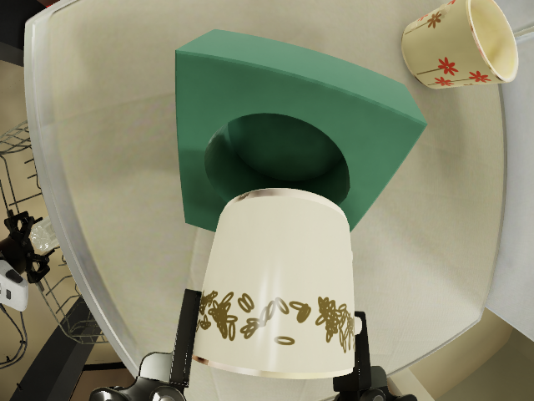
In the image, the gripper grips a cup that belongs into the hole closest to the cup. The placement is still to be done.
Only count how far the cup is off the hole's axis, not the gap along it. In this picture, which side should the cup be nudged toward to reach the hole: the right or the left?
It should be nudged toward the left.

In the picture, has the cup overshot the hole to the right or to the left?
It has overshot to the right.

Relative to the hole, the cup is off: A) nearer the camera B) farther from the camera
B

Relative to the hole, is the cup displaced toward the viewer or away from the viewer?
Away from the viewer

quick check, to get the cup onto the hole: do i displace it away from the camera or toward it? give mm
toward the camera, 18.8 mm

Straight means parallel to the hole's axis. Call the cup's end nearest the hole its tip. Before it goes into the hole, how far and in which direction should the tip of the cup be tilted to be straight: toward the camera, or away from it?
10° away from the camera

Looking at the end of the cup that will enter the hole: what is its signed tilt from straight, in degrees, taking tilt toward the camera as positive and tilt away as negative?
10°

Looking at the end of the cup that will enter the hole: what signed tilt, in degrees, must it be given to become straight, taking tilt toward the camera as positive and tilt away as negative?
-10°

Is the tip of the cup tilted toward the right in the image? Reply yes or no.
no
